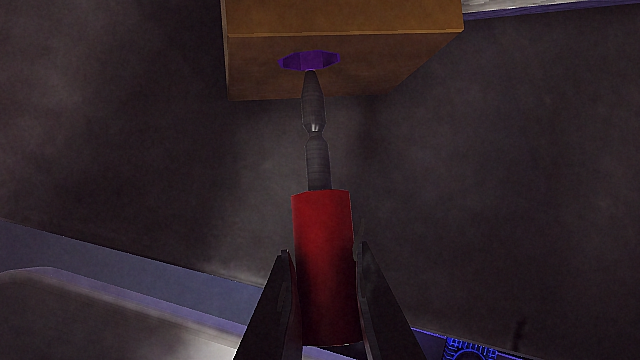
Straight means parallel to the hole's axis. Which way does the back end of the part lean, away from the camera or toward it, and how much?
Toward the camera, 7 degrees.

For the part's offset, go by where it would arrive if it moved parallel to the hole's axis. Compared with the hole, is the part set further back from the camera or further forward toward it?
Further forward
